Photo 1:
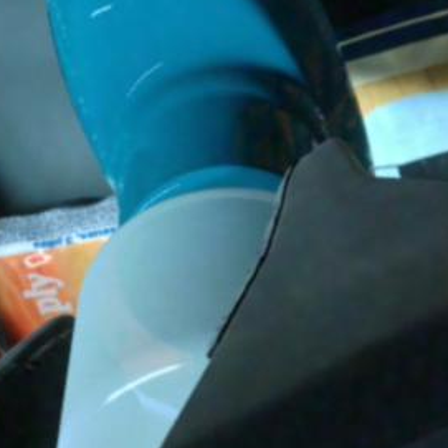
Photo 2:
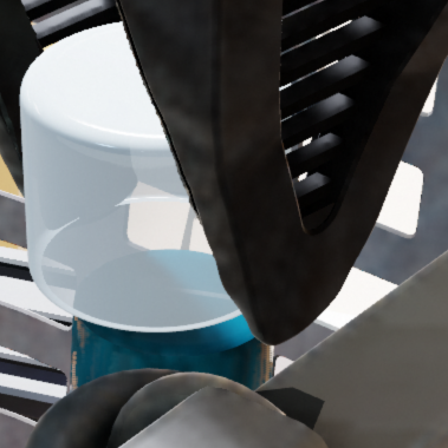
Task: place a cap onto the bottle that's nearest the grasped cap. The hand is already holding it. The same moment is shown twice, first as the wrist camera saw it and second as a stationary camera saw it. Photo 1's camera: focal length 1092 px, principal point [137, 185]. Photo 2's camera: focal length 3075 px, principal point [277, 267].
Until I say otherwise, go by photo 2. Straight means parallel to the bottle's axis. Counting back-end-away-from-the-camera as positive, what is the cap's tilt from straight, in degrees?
-2 degrees
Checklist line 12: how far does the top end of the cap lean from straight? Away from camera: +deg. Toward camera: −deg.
-2°
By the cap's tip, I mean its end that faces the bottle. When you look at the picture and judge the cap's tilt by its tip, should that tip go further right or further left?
The tip should go further left.
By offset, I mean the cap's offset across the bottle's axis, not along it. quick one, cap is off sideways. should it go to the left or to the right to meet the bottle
to the right
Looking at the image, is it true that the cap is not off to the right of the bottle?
Yes
